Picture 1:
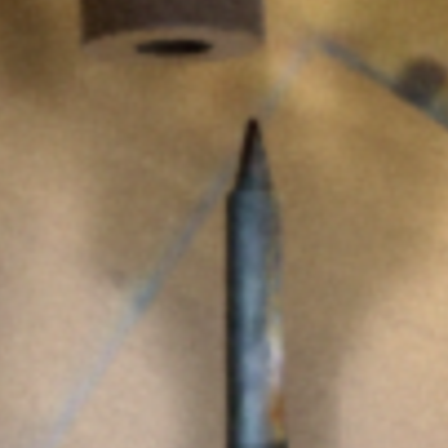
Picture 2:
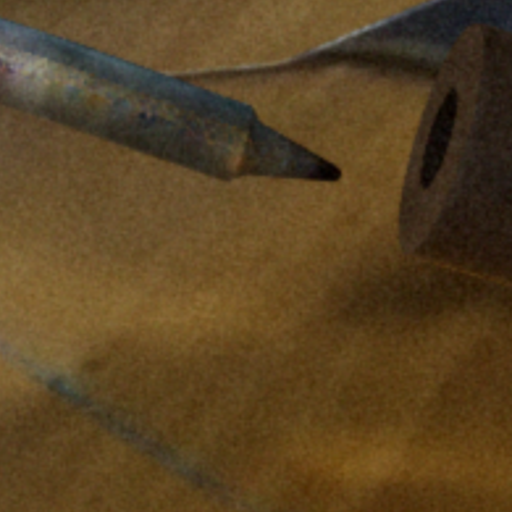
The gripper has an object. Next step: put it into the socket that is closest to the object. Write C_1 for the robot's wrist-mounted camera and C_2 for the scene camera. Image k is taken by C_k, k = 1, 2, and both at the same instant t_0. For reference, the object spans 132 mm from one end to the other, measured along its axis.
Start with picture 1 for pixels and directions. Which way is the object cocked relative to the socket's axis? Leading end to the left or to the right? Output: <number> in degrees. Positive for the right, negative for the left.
-0.2
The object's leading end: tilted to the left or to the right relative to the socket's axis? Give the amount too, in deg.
left, 0.2 degrees
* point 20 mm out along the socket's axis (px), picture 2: (224, 74)
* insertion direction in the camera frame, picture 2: [0.96, 0.28, 0.10]
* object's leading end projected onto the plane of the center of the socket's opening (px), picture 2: (437, 204)
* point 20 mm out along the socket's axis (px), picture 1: (179, 219)
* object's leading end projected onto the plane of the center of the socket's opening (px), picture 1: (249, 44)
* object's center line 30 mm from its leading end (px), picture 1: (262, 375)
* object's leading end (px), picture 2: (341, 176)
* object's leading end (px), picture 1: (251, 117)
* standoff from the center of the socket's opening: 9 mm
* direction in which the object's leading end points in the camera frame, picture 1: [-0.04, -1.00, 0.03]
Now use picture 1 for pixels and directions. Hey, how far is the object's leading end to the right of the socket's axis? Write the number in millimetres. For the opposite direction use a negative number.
9
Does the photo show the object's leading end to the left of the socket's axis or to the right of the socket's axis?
right
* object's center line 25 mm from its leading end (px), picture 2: (55, 91)
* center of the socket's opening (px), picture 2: (438, 138)
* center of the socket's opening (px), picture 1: (173, 47)
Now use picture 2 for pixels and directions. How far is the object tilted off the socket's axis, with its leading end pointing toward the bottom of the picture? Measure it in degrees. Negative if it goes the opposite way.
0.1
